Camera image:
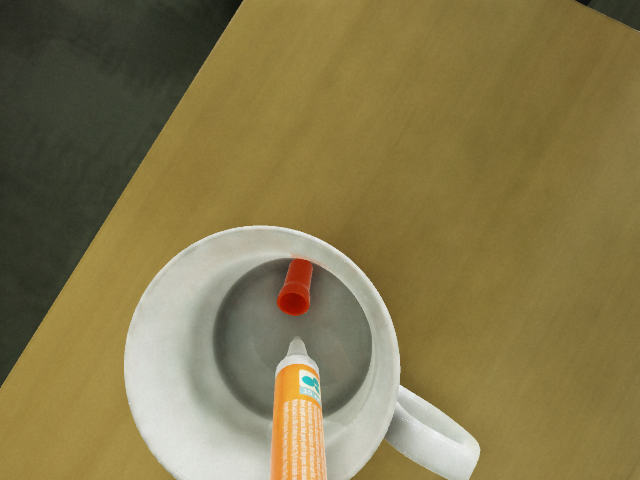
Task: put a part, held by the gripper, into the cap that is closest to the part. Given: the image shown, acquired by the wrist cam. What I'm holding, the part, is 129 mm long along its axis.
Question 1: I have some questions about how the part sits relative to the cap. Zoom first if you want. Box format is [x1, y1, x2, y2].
[240, 280, 370, 410]
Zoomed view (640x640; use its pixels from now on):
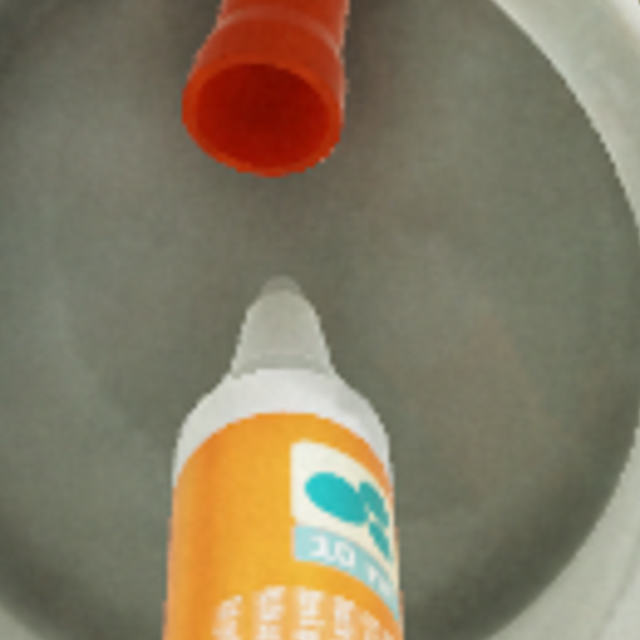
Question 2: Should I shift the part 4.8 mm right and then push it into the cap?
No. That move goes the wrong way. Tilt the part's tail end 6° left and 17° away from the camera, pivoting on its leading end. Move the part 4.8 mm left. Then slide it straight in.
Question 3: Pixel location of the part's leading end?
[281, 290]
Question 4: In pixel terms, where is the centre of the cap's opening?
[261, 115]
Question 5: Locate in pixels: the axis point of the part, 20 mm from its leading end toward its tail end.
[282, 424]
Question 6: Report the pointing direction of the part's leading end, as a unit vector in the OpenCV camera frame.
[-0.05, -0.33, 0.94]
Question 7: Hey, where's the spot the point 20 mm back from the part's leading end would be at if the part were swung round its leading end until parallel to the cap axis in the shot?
[246, 474]
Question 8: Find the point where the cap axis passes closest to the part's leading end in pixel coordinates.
[229, 265]
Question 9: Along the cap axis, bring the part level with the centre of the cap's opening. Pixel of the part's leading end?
[309, 140]
